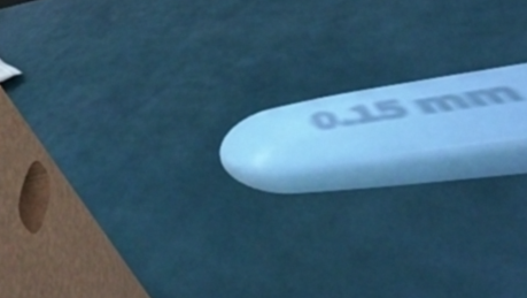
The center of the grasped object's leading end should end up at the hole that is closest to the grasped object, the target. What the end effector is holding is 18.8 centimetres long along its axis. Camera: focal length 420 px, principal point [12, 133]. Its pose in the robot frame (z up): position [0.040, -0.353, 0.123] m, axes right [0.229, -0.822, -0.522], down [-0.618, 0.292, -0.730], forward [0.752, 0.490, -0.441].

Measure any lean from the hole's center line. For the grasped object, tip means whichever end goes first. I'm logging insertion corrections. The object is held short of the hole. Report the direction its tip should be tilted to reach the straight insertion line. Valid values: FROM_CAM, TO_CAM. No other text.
FROM_CAM
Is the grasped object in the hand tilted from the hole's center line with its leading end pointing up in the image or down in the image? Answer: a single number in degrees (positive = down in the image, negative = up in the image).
-7
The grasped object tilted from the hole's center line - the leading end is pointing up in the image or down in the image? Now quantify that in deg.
up, 7°
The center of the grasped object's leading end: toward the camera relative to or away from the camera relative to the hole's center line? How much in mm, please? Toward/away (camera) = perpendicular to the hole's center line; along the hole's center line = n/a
0 mm
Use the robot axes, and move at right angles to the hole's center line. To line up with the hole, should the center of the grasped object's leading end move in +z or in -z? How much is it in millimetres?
0 mm
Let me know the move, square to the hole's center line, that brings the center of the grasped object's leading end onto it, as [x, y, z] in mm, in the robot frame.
[0.4, 0.0, 0.3]
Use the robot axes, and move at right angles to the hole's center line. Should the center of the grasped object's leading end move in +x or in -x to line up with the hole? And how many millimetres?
0 mm
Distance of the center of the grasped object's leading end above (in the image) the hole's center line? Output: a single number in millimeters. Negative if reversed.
0
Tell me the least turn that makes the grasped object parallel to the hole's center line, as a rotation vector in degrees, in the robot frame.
[-10, 0, -1]
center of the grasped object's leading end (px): [220, 157]
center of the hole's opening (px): [35, 195]
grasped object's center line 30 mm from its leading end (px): [492, 126]
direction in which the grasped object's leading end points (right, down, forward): [-0.89, 0.15, 0.43]
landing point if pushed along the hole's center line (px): [36, 198]
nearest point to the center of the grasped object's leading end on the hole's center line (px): [219, 154]
